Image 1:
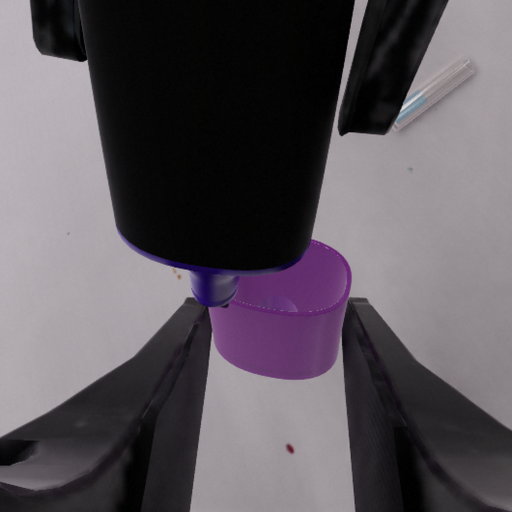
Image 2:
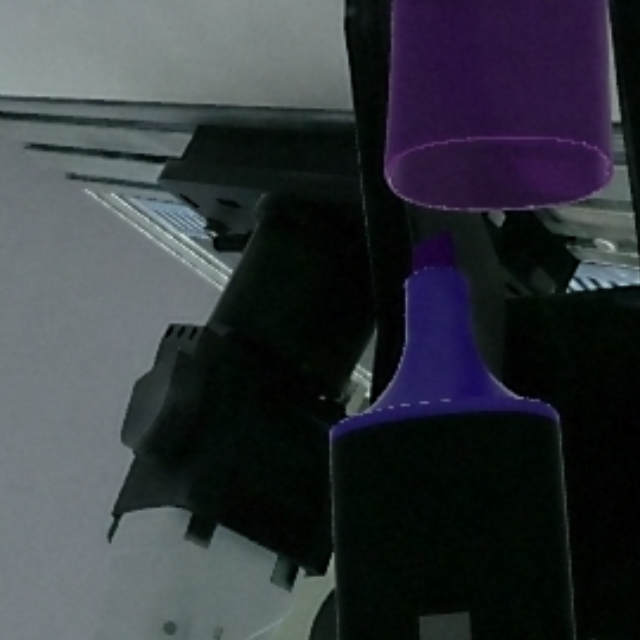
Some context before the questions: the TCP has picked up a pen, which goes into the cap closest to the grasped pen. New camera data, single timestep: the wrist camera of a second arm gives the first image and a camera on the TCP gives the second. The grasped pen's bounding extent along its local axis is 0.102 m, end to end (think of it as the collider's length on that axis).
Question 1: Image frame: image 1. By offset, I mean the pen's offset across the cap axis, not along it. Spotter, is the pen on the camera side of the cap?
Yes

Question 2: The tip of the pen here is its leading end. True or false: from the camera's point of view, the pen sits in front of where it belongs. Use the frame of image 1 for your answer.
True

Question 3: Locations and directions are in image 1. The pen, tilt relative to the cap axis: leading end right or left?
left

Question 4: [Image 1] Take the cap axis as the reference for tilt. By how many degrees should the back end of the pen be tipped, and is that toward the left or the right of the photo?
4°, toward the left.

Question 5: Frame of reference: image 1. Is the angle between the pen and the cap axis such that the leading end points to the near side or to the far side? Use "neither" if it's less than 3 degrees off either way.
neither

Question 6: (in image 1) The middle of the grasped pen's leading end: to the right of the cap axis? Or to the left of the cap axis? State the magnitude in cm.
1.10 cm left

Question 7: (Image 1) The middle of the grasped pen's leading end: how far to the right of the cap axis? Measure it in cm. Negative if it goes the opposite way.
-1.10
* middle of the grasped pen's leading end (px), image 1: x=215, y=303
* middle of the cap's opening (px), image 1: x=276, y=270
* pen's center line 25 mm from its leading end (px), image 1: x=215, y=223
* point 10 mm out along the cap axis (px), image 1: x=276, y=240
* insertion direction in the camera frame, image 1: [0.00, 0.64, 0.77]
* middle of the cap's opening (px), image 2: x=498, y=175
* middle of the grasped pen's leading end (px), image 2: x=434, y=233
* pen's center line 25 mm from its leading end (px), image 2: x=444, y=420
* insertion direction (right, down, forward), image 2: [0.01, -0.97, 0.26]
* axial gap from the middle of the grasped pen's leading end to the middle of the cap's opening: 0.22 cm
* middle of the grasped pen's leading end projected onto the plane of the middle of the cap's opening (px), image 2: x=434, y=218
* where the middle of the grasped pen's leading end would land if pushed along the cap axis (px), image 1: x=215, y=309

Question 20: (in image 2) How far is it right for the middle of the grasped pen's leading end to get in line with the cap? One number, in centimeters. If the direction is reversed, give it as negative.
0.78

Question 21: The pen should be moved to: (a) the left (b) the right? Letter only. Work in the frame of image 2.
b
